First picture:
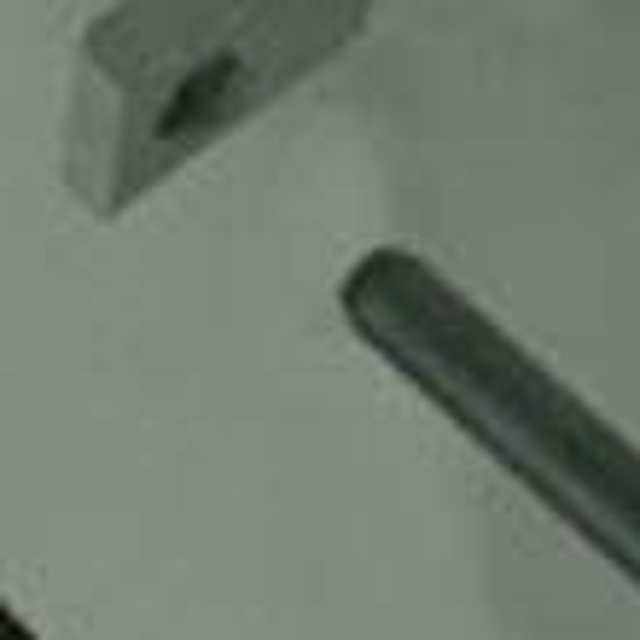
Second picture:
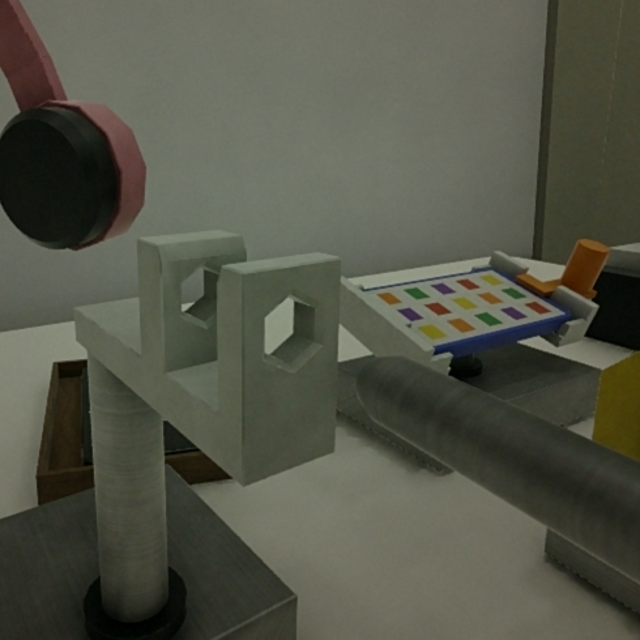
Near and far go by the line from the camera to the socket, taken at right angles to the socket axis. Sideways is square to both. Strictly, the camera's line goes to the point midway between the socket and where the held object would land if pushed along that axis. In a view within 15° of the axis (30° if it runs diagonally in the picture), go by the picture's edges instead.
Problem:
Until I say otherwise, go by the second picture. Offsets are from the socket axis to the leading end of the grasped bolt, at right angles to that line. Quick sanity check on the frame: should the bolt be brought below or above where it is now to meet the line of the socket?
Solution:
Above
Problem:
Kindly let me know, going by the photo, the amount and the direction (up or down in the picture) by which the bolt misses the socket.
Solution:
Down, 2 mm
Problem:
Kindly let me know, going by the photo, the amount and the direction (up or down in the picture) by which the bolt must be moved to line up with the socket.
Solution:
Up, 2 mm
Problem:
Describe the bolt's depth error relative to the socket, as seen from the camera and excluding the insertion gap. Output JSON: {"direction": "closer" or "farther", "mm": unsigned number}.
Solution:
{"direction": "closer", "mm": 3}
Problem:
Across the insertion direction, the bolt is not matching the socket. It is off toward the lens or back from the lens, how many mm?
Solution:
Toward the lens, 3 mm.
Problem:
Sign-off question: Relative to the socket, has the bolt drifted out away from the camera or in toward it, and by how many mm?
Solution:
In toward the camera, 3 mm
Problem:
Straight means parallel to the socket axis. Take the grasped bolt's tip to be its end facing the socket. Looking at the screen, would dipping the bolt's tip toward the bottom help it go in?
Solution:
Yes
